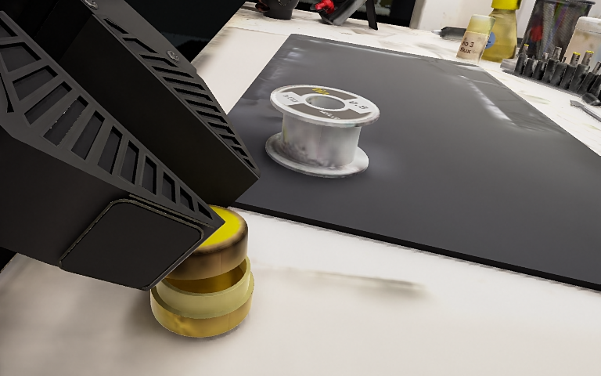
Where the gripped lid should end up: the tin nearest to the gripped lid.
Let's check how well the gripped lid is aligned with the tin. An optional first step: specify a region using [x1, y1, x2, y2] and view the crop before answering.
[80, 120, 280, 320]
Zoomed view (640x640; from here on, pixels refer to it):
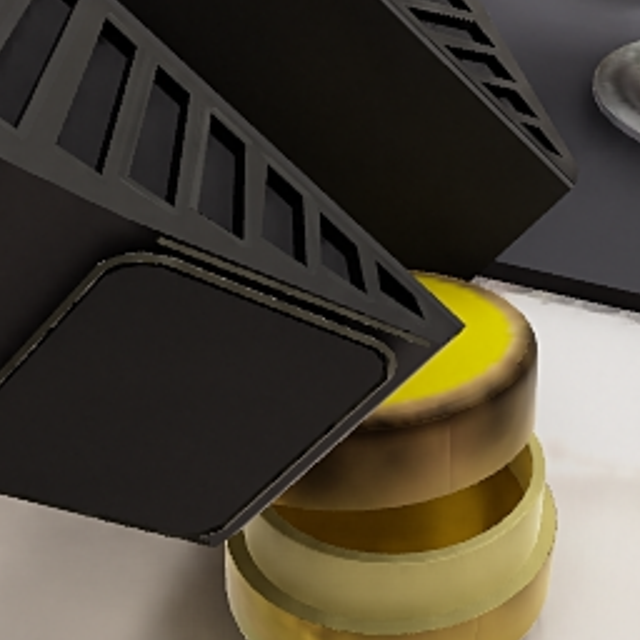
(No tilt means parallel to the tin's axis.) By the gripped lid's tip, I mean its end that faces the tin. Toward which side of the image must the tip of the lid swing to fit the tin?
Left
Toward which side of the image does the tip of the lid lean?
Right
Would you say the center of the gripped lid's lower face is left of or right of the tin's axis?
Left
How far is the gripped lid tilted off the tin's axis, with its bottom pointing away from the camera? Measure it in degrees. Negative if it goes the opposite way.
-7
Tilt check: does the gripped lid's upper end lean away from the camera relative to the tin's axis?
Yes
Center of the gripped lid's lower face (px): (366, 414)
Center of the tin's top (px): (398, 459)
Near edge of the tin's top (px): (395, 564)
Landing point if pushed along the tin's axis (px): (364, 458)
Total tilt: 8°
